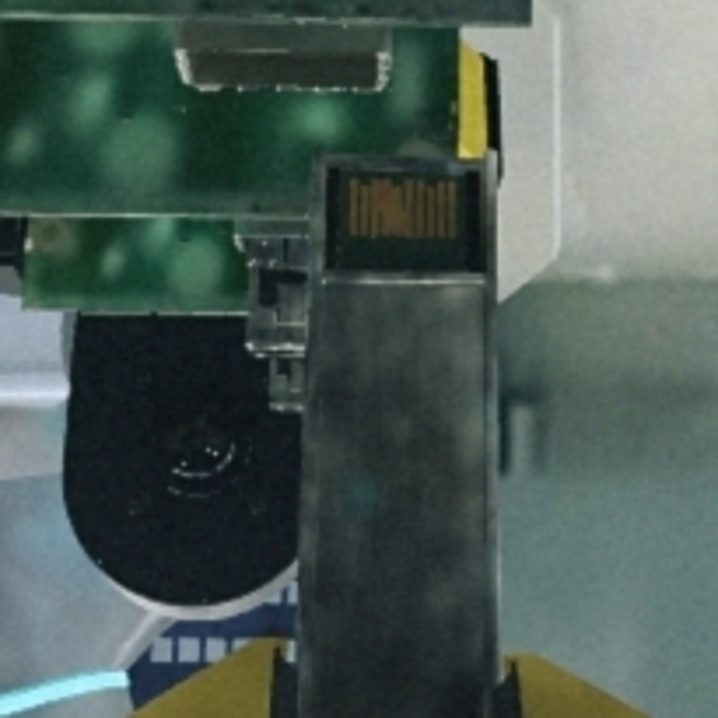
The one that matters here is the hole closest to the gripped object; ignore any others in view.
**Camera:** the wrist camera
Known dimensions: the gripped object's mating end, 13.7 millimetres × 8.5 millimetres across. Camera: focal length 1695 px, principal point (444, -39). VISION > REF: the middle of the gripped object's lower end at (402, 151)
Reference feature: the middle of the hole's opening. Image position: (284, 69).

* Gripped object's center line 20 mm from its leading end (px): (398, 425)
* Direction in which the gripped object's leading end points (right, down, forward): [0.00, -0.94, 0.34]
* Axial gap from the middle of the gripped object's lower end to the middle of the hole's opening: 5 mm
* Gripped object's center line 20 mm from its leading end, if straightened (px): (399, 425)
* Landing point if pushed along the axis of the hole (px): (403, 85)
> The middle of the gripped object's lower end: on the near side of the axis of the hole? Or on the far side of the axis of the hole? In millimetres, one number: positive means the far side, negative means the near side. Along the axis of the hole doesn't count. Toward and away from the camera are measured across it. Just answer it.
4
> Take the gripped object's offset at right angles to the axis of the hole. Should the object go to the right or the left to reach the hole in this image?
The left
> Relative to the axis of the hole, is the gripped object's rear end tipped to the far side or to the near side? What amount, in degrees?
0°
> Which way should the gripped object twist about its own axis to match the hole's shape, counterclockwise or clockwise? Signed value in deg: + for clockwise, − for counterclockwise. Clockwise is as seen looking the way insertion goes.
-2
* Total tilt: 0°
